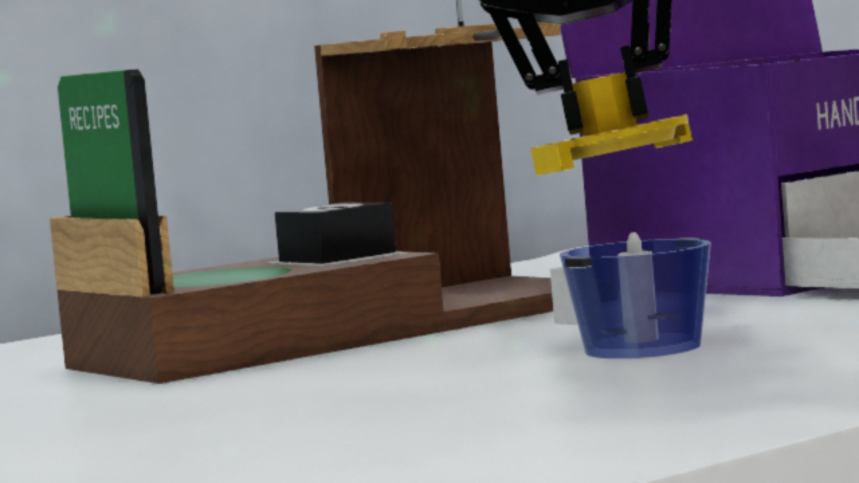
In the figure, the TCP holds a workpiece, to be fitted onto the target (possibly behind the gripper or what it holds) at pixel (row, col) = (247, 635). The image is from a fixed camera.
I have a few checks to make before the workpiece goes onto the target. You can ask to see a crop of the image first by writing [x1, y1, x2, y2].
[430, 0, 720, 290]
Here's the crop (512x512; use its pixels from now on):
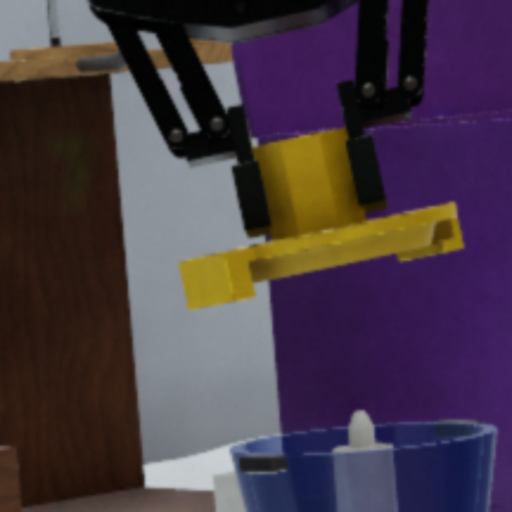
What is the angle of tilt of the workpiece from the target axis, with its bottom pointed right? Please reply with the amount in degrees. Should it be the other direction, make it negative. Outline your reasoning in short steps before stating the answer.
Bottom at (329, 278)
30 mm back along its center line: (305, 161)
If it were straight, that would be at (320, 159)
The difference has a component of 15.2 px left
At about 4.0 px/mm, that's 15.2 / 4.0 = 3.8 mm
Its top leans asin(3.8 / 30) = 7° that way, so its bottom points right
So: 7
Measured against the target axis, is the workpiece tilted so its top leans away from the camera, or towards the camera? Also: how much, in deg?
2° away
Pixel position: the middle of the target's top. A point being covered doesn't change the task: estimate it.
(363, 437)
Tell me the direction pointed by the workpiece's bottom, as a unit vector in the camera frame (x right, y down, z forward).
[0.21, 0.98, 0.04]
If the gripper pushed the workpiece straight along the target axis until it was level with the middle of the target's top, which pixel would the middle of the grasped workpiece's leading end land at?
(342, 440)
